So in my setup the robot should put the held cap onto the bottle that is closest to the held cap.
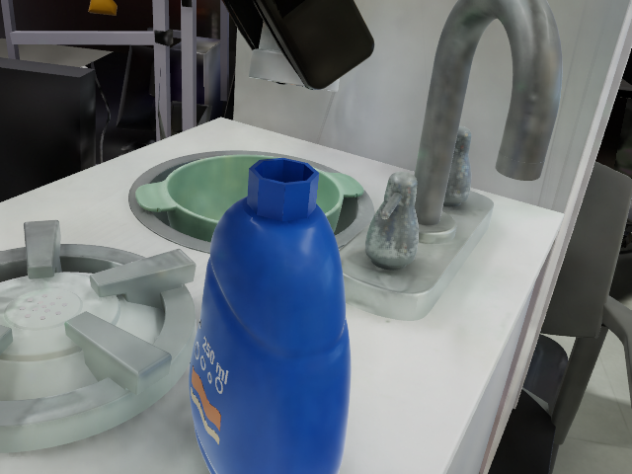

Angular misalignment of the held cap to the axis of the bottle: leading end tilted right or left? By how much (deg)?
3.5 deg left

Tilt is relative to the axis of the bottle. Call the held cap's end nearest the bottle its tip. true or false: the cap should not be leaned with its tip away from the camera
false

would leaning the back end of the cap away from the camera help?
no

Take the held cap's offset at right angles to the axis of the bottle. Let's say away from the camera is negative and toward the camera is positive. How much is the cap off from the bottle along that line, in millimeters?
-6.8 mm

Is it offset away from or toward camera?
Away
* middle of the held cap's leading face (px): (293, 85)
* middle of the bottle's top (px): (284, 170)
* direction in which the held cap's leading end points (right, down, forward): [-0.15, 0.97, 0.21]
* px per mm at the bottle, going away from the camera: 1.3
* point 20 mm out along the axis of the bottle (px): (289, 102)
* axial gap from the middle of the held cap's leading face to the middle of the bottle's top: 22.9 mm
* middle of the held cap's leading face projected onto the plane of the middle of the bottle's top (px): (287, 162)
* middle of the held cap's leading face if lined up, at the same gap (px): (290, 91)
